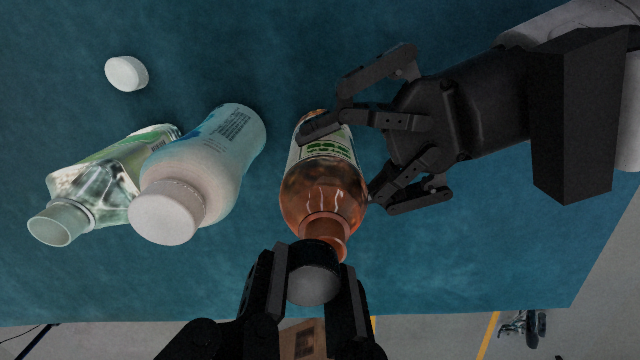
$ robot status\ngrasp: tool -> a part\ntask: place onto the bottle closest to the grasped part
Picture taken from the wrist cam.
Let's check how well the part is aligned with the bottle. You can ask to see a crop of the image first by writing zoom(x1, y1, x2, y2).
zoom(230, 170, 380, 320)
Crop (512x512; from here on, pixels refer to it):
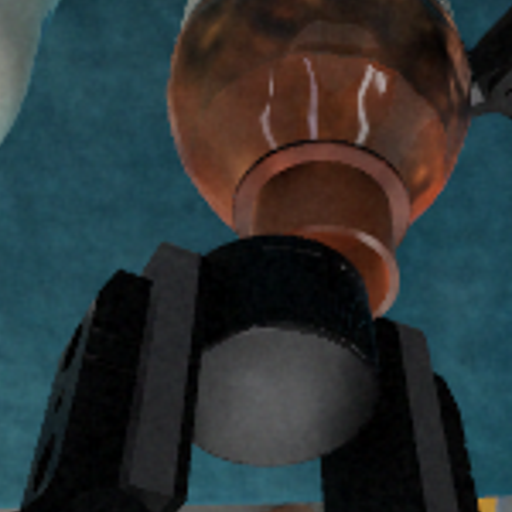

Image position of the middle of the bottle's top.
[323, 283]

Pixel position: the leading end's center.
[271, 307]

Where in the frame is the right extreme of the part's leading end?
[368, 304]

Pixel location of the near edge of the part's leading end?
[271, 233]

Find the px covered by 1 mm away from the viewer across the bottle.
4.5

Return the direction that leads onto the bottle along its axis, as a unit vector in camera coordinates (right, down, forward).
[0.00, -0.49, 0.87]

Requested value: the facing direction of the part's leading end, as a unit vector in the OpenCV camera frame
[-0.06, -0.48, 0.87]

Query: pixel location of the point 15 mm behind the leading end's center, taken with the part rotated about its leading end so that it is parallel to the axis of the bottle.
[267, 389]

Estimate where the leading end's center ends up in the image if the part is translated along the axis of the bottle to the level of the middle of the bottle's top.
[273, 267]

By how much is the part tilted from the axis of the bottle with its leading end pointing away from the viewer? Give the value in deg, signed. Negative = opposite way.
1

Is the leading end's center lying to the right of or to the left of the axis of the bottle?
left

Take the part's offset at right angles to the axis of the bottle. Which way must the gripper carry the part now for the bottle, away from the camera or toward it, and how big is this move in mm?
Away from the camera, 3.3 mm.

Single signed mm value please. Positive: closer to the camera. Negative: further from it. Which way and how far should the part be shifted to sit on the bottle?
-3.3
